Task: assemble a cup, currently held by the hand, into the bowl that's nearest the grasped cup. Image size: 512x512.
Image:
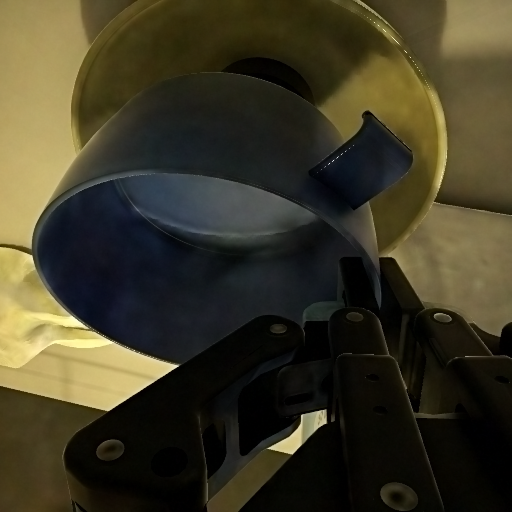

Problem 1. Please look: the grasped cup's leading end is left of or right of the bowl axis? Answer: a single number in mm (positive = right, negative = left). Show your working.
Leading end at x=230, y=179, bowl at x=252, y=170
Gap along the axis ≈ 9.4 mm
Pushed straight in, it lands at x=234, y=163
Its miss has a component of 19.0 px left
Scale that way ≈ 2.61 px/mm
Offset = 19.0 / 2.61 = 7.3 mm
So: -7.3

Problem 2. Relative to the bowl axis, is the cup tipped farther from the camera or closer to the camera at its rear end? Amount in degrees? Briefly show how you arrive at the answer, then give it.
Leading end at x=230, y=179
50 mm back along its center line: x=206, y=289
If it were straight, that would be at x=203, y=281
The difference has a component of 6.7 px farther from the camera
At about 1.98 px/mm, that's 6.7 / 1.98 = 3.4 mm
Its rear end leans asin(3.4 / 50) = 4° that way, so its leading end points closer to the camera
So: Farther, 4 degrees

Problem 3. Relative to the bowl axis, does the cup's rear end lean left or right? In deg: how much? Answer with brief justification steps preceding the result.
Leading end at x=230, y=179
50 mm back along its center line: x=206, y=289
If it were straight, that would be at x=203, y=281
The difference has a component of 4.9 px right
At about 3.24 px/mm, that's 4.9 / 3.24 = 1.5 mm
Its rear end leans asin(1.5 / 50) = 2° that way, so its leading end points left
So: Right, 2 degrees
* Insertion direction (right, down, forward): [0.13, -0.73, 0.67]
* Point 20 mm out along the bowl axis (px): x=244, y=204
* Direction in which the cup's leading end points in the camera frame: [0.12, -0.78, 0.62]
